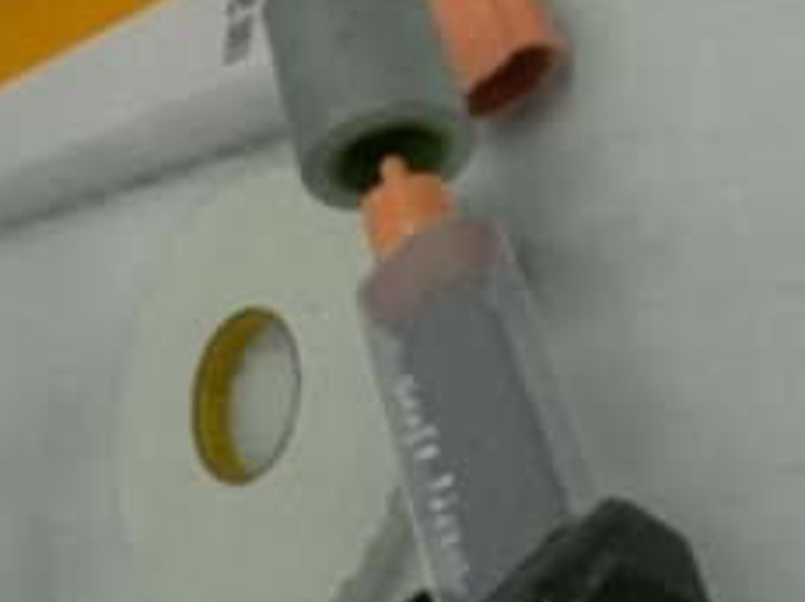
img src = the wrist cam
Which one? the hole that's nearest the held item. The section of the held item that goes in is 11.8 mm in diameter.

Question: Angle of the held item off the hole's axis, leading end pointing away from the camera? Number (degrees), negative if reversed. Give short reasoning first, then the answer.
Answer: Leading end at (390, 158)
50 mm back along its center line: (505, 513)
If it were straight, that would be at (495, 512)
The difference has a component of 4.3 px farther from the camera
At about 2.42 px/mm, that's 4.3 / 2.42 = 1.8 mm
Its tail end leans asin(1.8 / 50) = 2° that way, so its leading end points closer to the camera
Answer: -2

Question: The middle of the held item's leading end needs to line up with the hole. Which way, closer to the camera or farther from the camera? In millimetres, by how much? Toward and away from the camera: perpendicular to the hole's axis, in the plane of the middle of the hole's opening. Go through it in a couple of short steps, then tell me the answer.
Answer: Leading end at (390, 158), hole at (390, 160)
Gap along the axis ≈ 4.6 mm
Pushed straight in, it lands at (382, 132)
Its miss has a component of 28.5 px closer to the camera
Scale that way ≈ 4.01 px/mm
Offset = 28.5 / 4.01 = 7.1 mm
Answer: Farther, 7.1 mm

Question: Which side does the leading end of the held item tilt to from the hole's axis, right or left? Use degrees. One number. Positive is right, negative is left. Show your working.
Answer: Leading end at (390, 158)
50 mm back along its center line: (505, 513)
If it were straight, that would be at (495, 512)
The difference has a component of 8.7 px right
At about 8.85 px/mm, that's 8.7 / 8.85 = 1.0 mm
Its tail end leans asin(1.0 / 50) = 1° that way, so its leading end points left
Answer: -1
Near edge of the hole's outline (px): (380, 128)
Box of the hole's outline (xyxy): [336, 125, 443, 192]
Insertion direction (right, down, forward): [-0.25, -0.80, 0.54]
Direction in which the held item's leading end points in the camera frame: [-0.27, -0.81, 0.51]
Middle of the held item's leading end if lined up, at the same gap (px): (397, 185)
